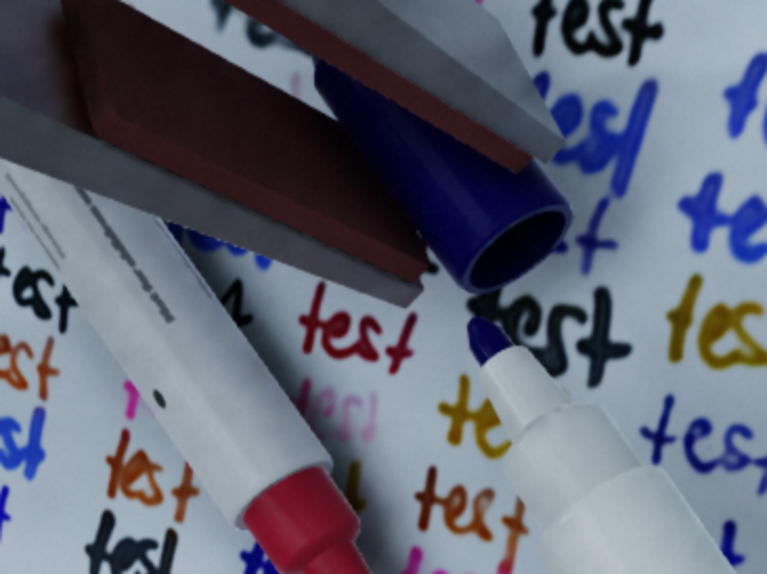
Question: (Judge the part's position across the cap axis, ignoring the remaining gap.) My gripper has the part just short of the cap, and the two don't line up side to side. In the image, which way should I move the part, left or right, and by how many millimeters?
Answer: Right, 9 mm
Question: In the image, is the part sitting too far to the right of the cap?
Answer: No
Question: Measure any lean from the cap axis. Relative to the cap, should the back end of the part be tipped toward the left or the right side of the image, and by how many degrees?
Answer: Toward the right side, 2 degrees
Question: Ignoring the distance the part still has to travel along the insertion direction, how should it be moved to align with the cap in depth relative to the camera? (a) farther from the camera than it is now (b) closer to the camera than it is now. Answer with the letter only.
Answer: a
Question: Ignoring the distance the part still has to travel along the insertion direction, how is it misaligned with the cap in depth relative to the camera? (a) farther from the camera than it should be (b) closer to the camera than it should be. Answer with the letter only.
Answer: b
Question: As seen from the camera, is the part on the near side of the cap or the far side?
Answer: near
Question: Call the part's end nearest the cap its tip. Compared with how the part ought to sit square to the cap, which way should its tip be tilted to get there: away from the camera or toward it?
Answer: Toward it
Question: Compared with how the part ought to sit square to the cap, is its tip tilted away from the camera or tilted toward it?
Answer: Away from the camera
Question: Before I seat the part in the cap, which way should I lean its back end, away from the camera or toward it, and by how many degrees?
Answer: Away from the camera, by 6 degrees.
